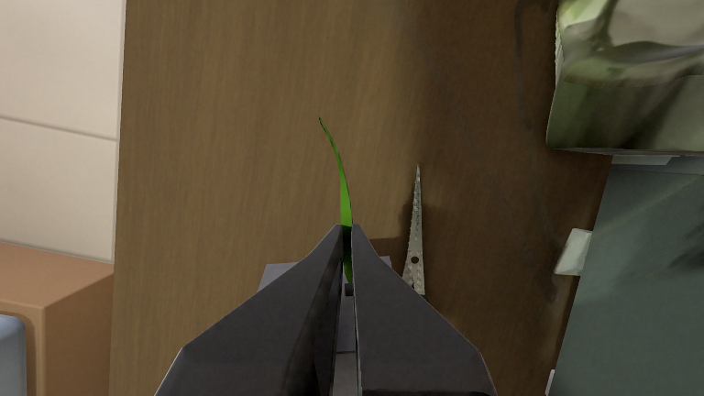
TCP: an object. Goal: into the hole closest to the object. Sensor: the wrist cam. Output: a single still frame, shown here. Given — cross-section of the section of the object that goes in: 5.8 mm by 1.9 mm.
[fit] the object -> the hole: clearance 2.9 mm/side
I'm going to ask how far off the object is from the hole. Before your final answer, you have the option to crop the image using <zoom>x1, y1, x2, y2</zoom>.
<zoom>300, 220, 400, 320</zoom>
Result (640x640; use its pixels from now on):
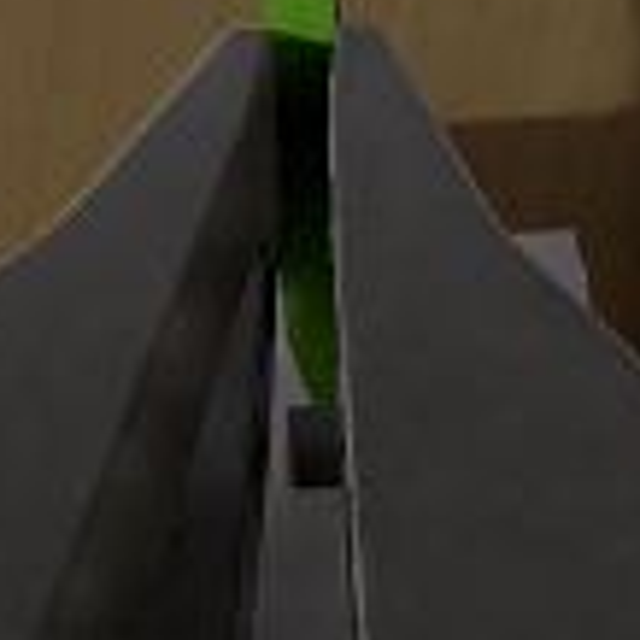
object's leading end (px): (326, 395)
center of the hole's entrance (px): (360, 443)
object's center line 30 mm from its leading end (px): (299, 103)
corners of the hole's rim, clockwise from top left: (284, 407), (432, 397), (439, 481), (284, 491)
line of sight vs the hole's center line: 39 degrees
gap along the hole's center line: 2 mm
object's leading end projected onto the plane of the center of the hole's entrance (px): (328, 413)
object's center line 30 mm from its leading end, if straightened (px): (295, 99)
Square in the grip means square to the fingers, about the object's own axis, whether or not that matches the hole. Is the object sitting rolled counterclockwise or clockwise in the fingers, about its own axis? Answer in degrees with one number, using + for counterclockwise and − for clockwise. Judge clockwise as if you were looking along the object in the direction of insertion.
-7
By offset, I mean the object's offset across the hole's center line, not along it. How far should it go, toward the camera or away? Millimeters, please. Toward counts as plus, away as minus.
+3 mm
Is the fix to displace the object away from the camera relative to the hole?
No
